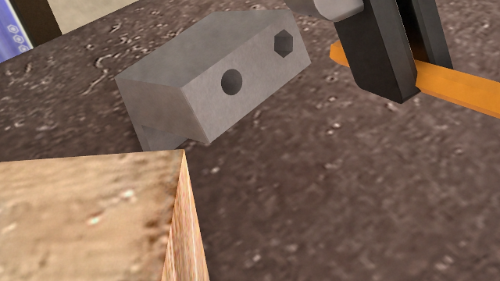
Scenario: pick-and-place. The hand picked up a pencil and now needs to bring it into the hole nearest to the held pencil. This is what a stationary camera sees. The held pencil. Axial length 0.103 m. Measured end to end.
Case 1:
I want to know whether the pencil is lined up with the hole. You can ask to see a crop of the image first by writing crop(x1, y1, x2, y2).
crop(240, 0, 370, 130)
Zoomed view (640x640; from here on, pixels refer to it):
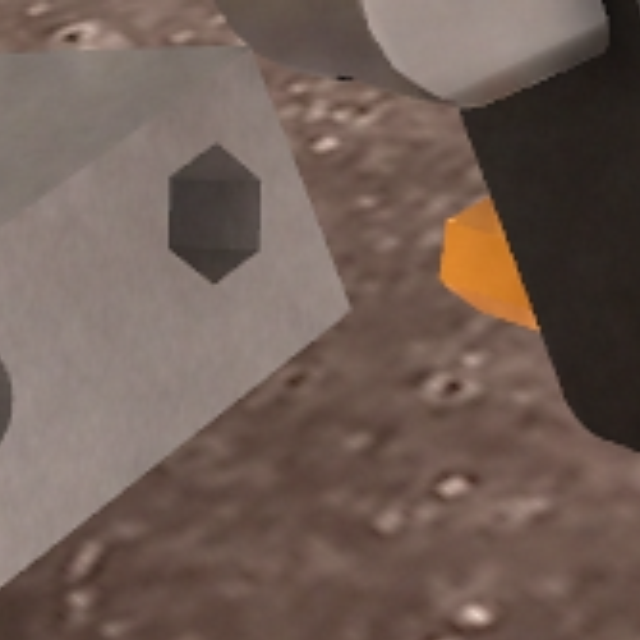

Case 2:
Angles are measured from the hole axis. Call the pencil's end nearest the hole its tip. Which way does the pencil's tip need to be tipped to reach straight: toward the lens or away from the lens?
Toward the lens, by 13°.

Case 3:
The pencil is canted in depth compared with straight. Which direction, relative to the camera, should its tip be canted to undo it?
Toward the camera

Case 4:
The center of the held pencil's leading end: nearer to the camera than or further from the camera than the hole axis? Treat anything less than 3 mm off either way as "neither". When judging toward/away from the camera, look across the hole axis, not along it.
neither

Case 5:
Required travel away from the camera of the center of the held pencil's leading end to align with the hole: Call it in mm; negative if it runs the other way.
-1.5

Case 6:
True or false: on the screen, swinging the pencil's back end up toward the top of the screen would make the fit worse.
False

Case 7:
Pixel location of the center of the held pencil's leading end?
[487, 252]

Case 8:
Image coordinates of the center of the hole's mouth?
[215, 214]

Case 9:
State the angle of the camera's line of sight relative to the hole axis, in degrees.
41°

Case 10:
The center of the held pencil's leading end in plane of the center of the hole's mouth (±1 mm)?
no

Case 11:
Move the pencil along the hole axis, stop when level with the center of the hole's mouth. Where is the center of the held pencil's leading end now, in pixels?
[229, 239]
